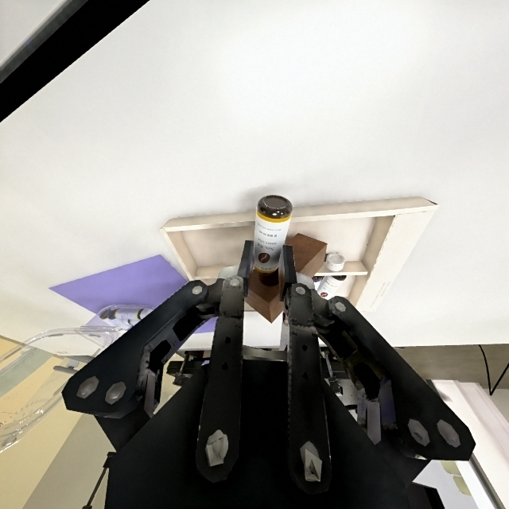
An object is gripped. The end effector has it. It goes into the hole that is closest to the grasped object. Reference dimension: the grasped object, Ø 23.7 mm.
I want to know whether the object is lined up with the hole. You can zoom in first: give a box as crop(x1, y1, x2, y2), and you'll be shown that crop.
crop(200, 170, 350, 320)
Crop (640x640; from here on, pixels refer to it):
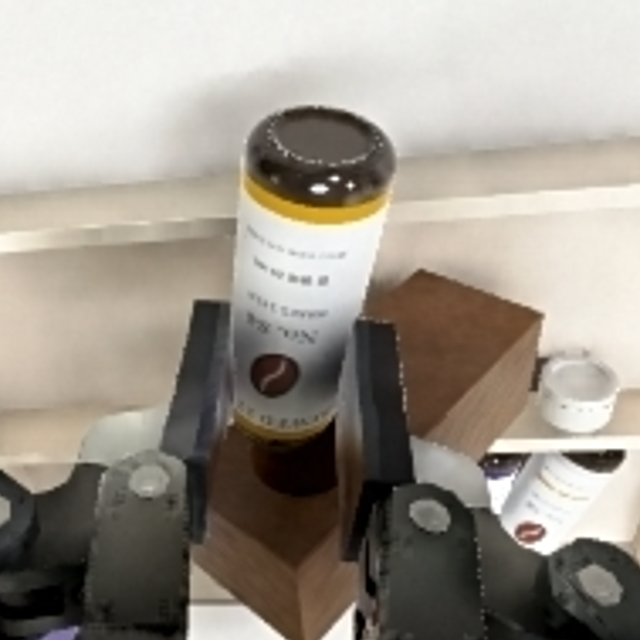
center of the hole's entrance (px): [303, 452]
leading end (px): [276, 422]
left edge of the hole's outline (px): [249, 458]
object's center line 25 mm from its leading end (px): [289, 343]
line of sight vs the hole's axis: 42°
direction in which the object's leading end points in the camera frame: [-0.06, 0.68, 0.73]
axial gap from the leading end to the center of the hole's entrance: 8.8 mm
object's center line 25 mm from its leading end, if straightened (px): [265, 334]
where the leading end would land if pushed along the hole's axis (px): [280, 449]
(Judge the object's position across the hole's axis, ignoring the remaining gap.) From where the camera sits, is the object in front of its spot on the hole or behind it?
behind
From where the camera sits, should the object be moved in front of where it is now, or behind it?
in front
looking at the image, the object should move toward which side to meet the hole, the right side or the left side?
the right side
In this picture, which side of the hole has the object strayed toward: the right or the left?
It has strayed toward the left.
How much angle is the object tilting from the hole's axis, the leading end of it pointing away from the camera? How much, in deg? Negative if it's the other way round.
7
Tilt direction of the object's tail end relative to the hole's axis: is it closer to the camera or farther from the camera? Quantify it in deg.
7° closer
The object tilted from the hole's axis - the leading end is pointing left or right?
left
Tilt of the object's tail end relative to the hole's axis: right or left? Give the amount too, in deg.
10° right
